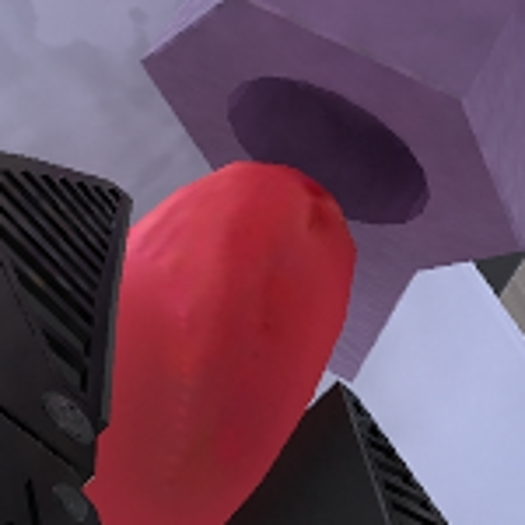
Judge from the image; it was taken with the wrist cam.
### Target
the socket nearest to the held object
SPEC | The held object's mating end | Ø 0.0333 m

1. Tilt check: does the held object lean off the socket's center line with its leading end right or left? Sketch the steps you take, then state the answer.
Leading end at [312, 186]
50 mm back along its center line: [106, 458]
If it were straight, that would be at [139, 475]
The difference has a component of 38.3 px left
At about 7.3 px/mm, that's 38.3 / 7.3 = 5.2 mm
Its rear end leans asin(5.2 / 50) = 6° that way, so its leading end points right
Final answer: Right
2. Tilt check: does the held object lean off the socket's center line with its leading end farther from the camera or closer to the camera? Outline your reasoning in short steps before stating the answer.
If it were straight, the held object would be seen about 63° from end-on
It's seen about 76° from end-on
Its rear end leans 76 - 63 = 13° farther from the camera, so its leading end points closer to the camera
Final answer: Closer
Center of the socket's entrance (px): [325, 155]
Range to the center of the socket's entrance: 17.0 cm
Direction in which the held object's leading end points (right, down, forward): [0.59, -0.78, 0.22]
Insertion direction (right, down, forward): [0.47, -0.77, 0.43]
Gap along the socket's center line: 5.8 mm
